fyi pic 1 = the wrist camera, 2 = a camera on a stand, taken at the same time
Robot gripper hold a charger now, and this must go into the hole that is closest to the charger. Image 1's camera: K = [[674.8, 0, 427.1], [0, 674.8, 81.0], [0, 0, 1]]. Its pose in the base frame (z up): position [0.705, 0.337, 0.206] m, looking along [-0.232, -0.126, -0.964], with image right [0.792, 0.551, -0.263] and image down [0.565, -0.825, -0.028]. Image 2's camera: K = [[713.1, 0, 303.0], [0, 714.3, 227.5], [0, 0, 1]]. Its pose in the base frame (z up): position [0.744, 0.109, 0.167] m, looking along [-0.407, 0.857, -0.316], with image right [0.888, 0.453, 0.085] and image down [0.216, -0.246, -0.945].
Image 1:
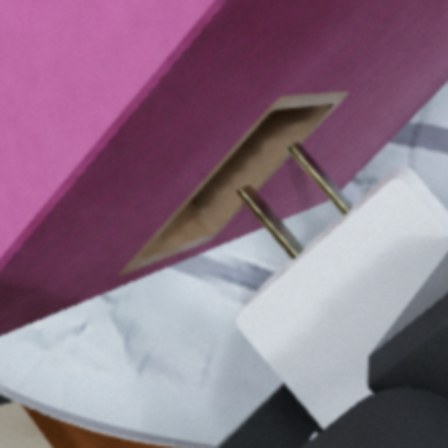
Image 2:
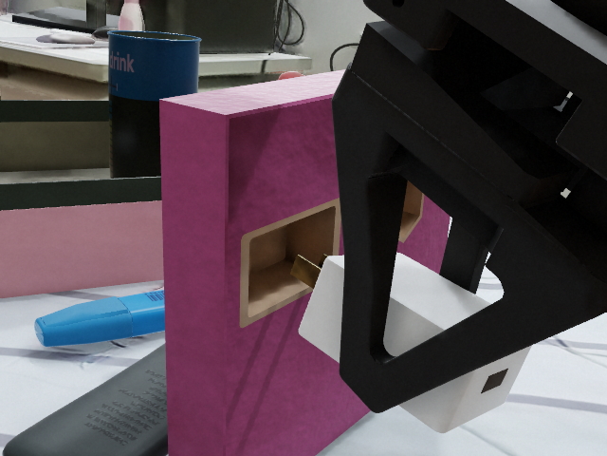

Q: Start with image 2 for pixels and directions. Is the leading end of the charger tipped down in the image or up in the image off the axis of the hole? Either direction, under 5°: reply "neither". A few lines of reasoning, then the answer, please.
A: Leading end at (307, 262)
50 mm back along its center line: (444, 349)
If it were straight, that would be at (458, 318)
The difference has a component of 33.9 px down in the image
At about 3.84 px/mm, that's 33.9 / 3.84 = 8.8 mm
Its tail end leans asin(8.8 / 50) = 10° that way, so its leading end points up in the image
So: up
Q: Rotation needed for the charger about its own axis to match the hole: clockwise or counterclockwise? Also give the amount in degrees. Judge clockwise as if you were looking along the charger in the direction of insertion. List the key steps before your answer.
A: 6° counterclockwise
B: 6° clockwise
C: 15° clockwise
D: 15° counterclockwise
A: Across its leading end, its midline runs from (303, 272) to (311, 253)
Matched to the hole, that would run from (305, 272) to (309, 253)
So it's rolled about 15° clockwise
So: D
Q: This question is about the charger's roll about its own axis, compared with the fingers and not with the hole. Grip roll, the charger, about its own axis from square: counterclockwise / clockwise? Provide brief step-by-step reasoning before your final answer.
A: Across its leading end, its midline runs from (303, 272) to (311, 253)
Square in the fingers, that would run from (304, 272) to (309, 253)
So it's rolled about 10° clockwise
So: clockwise
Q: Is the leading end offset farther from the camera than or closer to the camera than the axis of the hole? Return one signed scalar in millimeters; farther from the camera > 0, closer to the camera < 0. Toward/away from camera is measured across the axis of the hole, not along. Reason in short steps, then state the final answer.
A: Image 2: leading end at (307, 262), hole at (294, 259)
Image 1: leading end at (267, 166), hole at (240, 178)
Let g be the gap along the axis, d the offset away from image 2's camera, and s the offset downward in image 2
s ≈ -0.3 mm
In image 2 it looks 4.2 mm out along the axis: 0.83 g + 0.56 d = 4.2
In image 1 it looks 5.2 mm across the axis (right is positive): 1.0 d + 0.03 s = 5.2
Solving: g = 1.5 mm, d = 5.2 mm
So: 5.2
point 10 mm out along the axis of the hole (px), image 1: (273, 218)
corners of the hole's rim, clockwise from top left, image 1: (272, 109), (335, 103), (215, 232), (134, 262)
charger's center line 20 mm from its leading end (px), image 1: (335, 246)
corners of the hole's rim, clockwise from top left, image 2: (249, 239), (335, 205), (331, 275), (247, 318)
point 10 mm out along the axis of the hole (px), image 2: (321, 269)
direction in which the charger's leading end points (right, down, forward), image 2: [-0.72, -0.42, 0.56]
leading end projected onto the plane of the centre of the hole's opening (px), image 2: (303, 261)
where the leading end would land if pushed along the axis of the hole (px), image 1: (262, 160)
